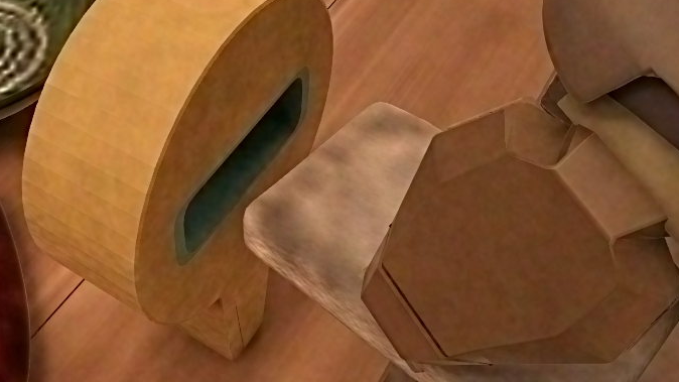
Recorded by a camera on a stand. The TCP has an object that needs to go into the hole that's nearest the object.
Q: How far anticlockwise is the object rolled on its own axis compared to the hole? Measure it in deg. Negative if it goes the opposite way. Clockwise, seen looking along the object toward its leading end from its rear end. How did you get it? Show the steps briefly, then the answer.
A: Across its leading end, its midline runs from [240, 224] to [373, 111]
Matched to the hole, that would run from [240, 222] to [373, 113]
So it's rolled about 2° anticlockwise
=> 2
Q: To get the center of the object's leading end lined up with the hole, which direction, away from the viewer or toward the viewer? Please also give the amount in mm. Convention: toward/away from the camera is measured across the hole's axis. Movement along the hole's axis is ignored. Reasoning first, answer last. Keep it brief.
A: Leading end at [310, 165], hole at [247, 161]
Gap along the axis ≈ 23.6 mm
Pushed straight in, it lands at [250, 137]
Its miss has a component of 7.7 px toward the viewer
Scale that way ≈ 1.05 px/mm
Offset = 7.7 / 1.05 = 7.3 mm
=> Away, 7.3 mm
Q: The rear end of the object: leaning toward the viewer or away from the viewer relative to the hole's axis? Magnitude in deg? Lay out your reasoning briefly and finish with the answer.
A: If it were straight, the object would be seen about 73° from end-on
It's seen about 67° from end-on
Its rear end leans 73 - 67 = 6° toward the viewer, so its leading end points away from the viewer
=> Toward, 6°
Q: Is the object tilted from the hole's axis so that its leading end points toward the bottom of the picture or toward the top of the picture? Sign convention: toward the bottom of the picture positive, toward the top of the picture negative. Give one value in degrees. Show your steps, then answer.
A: Leading end at [310, 165]
50 mm back along its center line: [439, 254]
If it were straight, that would be at [456, 231]
The difference has a component of 27.7 px toward the bottom of the picture
At about 3.31 px/mm, that's 27.7 / 3.31 = 8.4 mm
Its rear end leans asin(8.4 / 50) = 10° that way, so its leading end points toward the top of the picture
=> -10
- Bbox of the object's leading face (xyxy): [240, 101, 374, 235]
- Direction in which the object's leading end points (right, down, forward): [-0.67, -0.48, 0.56]
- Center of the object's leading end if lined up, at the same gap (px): [306, 189]
